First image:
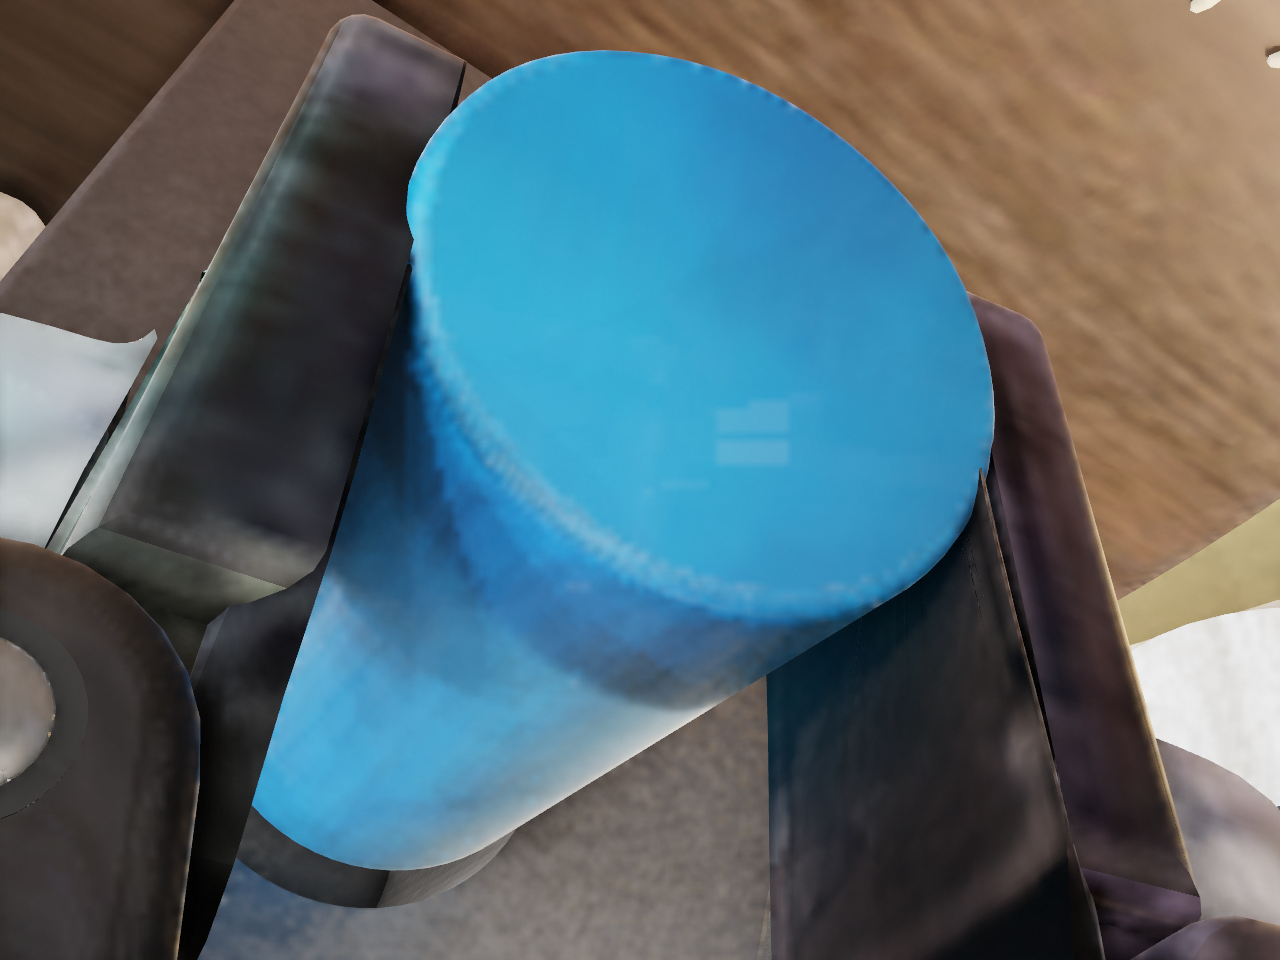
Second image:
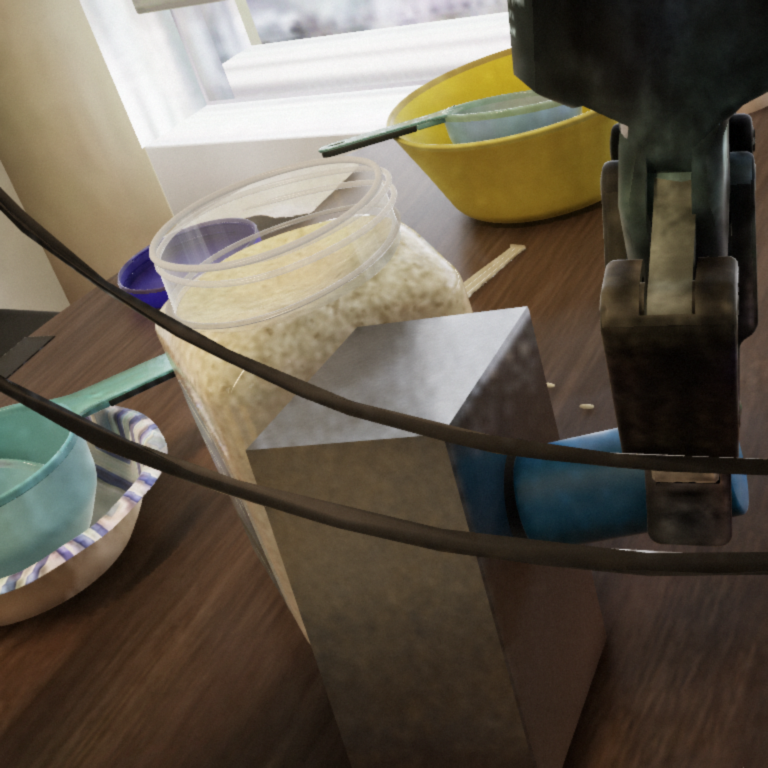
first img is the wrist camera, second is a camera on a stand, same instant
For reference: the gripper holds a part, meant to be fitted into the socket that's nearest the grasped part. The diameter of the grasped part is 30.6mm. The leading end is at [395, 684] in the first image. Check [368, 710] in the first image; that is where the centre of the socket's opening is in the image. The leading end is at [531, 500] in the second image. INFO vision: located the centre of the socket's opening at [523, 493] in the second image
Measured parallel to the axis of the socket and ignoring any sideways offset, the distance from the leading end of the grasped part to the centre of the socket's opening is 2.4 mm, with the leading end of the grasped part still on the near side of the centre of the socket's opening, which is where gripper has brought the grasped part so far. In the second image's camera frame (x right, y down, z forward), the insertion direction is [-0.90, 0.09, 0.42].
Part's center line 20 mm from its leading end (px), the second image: [597, 487]
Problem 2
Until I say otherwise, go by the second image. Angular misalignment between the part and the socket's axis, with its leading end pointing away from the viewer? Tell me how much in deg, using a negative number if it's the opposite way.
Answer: -0.7
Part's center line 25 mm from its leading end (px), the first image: [494, 574]
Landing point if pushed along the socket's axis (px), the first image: [385, 694]
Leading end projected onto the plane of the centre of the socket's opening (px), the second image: [523, 500]
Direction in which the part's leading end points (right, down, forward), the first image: [-0.42, 0.42, 0.80]
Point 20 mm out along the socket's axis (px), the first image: [466, 615]
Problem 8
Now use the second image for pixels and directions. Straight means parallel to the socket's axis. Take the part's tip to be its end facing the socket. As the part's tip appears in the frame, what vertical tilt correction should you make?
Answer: Tip tilted up
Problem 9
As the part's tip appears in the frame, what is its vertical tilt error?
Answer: Tip tilted down
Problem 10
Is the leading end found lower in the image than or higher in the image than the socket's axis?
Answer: Lower
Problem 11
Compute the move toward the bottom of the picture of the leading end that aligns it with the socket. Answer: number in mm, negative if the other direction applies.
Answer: -2
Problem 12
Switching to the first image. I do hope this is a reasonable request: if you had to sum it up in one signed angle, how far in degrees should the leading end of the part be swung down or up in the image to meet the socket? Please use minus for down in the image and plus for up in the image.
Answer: -4.8°
